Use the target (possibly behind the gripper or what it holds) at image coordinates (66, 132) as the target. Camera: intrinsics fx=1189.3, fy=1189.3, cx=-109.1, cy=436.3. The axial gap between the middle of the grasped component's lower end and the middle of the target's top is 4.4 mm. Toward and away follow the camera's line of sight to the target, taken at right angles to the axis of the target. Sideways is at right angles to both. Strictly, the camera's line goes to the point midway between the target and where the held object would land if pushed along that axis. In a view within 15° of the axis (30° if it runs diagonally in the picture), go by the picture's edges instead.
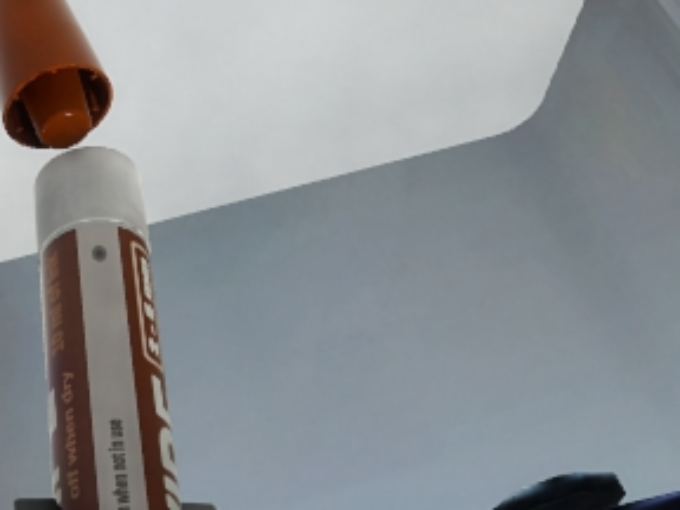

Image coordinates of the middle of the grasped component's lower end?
(86, 185)
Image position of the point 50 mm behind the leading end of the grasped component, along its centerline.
(109, 433)
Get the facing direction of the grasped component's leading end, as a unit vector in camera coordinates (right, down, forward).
[0.02, -0.84, 0.55]
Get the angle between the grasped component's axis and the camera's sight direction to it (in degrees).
45°
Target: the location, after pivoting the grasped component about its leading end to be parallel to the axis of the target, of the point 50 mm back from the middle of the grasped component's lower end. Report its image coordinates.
(175, 437)
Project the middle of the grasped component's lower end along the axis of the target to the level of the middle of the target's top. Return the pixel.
(80, 166)
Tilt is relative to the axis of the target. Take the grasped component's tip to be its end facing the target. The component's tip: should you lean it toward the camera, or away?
toward
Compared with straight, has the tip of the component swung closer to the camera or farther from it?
farther
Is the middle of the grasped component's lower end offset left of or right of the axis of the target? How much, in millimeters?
0 mm
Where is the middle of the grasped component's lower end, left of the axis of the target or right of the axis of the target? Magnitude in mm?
0 mm
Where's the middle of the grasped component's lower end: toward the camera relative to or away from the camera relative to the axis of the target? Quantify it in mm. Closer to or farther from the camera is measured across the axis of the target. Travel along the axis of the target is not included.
away, 9 mm
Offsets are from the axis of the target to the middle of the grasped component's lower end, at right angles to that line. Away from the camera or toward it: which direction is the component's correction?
Toward the camera.
